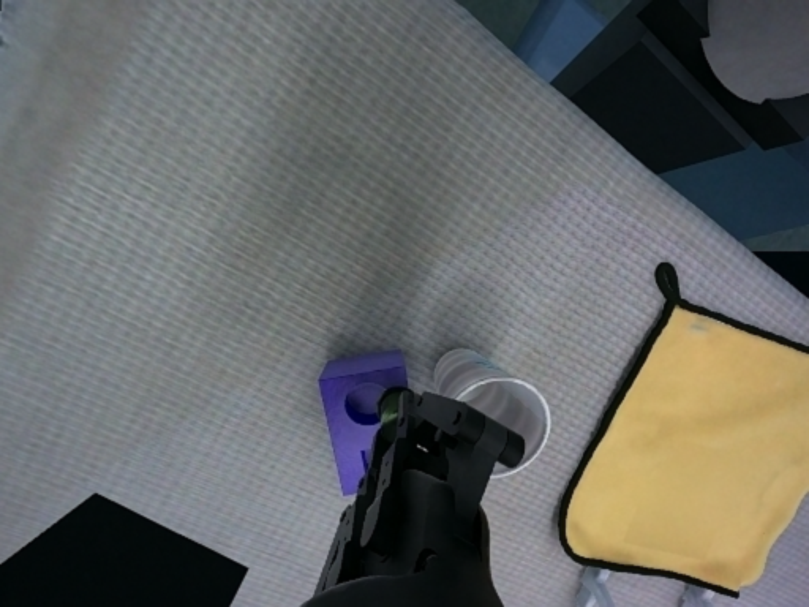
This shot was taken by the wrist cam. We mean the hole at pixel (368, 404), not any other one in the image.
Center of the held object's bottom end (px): (398, 407)
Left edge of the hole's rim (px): (344, 405)
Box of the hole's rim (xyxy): [344, 382, 391, 425]
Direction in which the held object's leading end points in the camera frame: [-0.01, -0.16, 0.99]
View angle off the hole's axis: 30°
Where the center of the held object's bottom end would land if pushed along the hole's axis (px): (397, 400)

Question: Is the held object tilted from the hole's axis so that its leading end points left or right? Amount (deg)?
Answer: Right, 4°

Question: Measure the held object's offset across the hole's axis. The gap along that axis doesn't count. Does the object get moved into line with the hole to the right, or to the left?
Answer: left

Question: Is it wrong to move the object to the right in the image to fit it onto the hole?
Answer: Yes
